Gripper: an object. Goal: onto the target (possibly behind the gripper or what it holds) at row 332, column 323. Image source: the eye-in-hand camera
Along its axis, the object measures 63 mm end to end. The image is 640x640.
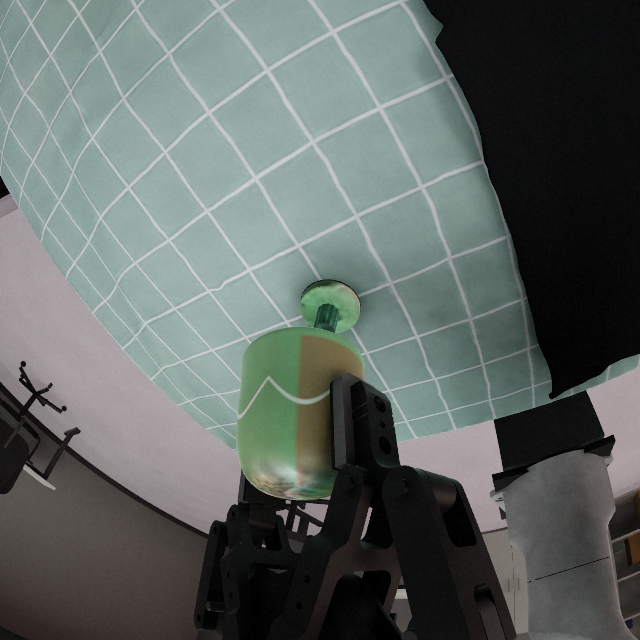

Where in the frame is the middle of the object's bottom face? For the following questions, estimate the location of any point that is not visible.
(302, 369)
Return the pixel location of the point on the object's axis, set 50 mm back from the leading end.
(299, 465)
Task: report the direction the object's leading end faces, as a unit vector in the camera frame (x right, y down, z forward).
[-0.01, -0.68, 0.73]
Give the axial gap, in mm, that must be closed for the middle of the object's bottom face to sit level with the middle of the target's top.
34.8 mm
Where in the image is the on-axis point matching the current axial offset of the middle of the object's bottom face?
(312, 376)
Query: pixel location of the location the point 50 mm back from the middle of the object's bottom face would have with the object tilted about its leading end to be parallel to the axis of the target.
(278, 459)
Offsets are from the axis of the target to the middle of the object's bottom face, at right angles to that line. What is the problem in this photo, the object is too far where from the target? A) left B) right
A
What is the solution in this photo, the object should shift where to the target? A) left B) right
B
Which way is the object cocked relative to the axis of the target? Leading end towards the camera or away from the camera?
towards
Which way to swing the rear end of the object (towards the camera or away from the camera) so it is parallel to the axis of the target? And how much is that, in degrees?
towards, 3°
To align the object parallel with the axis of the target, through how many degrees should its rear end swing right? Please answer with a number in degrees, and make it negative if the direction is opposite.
-10
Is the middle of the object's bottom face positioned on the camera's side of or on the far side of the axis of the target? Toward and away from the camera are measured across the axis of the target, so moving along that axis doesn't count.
camera's side
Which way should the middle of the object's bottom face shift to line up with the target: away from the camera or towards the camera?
away
